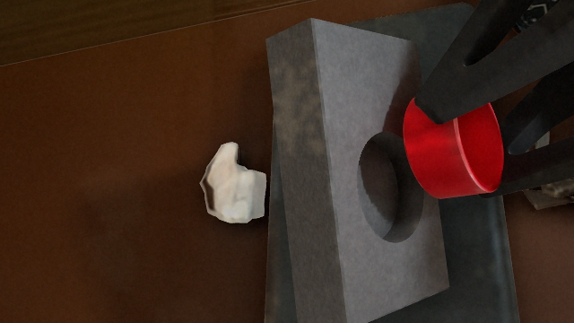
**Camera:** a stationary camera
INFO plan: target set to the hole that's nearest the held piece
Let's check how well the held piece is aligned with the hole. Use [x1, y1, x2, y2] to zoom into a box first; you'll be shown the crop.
[274, 0, 574, 300]
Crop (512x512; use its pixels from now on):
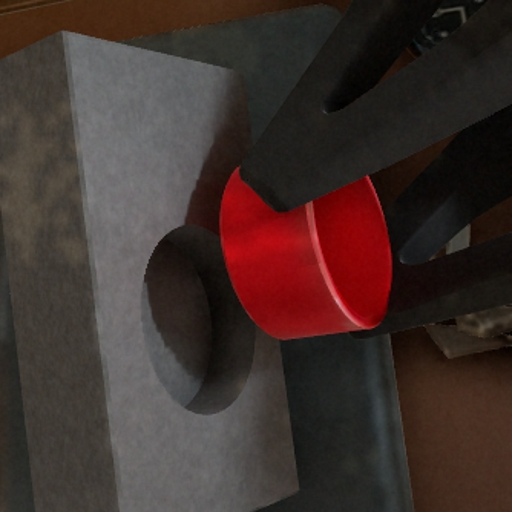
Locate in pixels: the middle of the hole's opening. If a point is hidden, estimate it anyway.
(202, 318)
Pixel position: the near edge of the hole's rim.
(142, 329)
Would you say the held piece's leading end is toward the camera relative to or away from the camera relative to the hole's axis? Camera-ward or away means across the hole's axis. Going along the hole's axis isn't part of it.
away
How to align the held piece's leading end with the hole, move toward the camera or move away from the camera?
toward
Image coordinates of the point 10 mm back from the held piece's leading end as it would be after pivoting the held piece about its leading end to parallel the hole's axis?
(319, 242)
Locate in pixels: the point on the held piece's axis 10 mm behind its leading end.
(320, 238)
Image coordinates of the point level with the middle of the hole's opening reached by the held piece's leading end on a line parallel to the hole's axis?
(233, 256)
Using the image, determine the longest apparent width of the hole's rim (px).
191 px
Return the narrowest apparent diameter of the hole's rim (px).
112 px
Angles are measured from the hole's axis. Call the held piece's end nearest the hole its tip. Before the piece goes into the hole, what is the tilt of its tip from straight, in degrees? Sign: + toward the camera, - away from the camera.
+5°
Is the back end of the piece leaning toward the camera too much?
No
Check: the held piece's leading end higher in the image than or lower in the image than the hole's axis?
higher
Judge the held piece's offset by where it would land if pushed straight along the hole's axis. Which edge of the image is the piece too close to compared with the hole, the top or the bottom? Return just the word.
top
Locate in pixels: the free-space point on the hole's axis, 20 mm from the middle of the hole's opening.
(314, 306)
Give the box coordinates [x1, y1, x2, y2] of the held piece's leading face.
[216, 164, 306, 340]
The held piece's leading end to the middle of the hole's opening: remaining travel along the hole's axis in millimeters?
6.3 mm
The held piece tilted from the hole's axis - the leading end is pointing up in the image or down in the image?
down
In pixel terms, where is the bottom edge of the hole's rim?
(216, 413)
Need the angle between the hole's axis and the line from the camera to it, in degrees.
55°
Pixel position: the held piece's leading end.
(264, 251)
